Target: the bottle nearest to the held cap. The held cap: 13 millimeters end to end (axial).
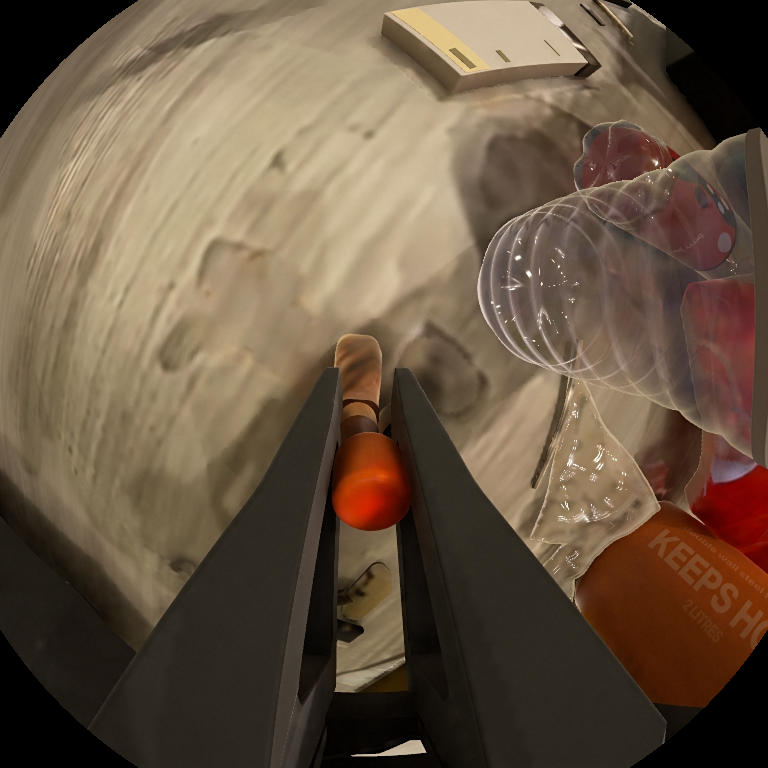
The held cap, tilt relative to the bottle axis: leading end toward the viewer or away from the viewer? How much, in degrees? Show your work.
Leading end at (368, 460)
10 mm back along its center line: (371, 492)
If it were straight, that would be at (372, 490)
The difference has a component of 2.0 px away from the viewer
At about 5.27 px/mm, that's 2.0 / 5.27 = 0.4 mm
Its back end leans asin(0.4 / 10) = 2° that way, so its leading end points toward the viewer
=> 2° toward
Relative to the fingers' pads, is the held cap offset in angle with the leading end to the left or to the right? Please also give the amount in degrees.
1° left
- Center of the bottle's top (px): (358, 434)
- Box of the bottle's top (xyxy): [337, 415, 379, 453]
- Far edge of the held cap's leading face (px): (371, 488)
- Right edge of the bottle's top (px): (379, 433)
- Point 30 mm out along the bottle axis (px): (364, 522)
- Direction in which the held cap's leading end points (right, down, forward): [-0.08, -0.28, 0.96]
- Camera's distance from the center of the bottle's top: 6.9 cm
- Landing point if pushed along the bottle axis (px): (365, 434)
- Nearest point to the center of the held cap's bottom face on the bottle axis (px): (359, 461)
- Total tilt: 3°
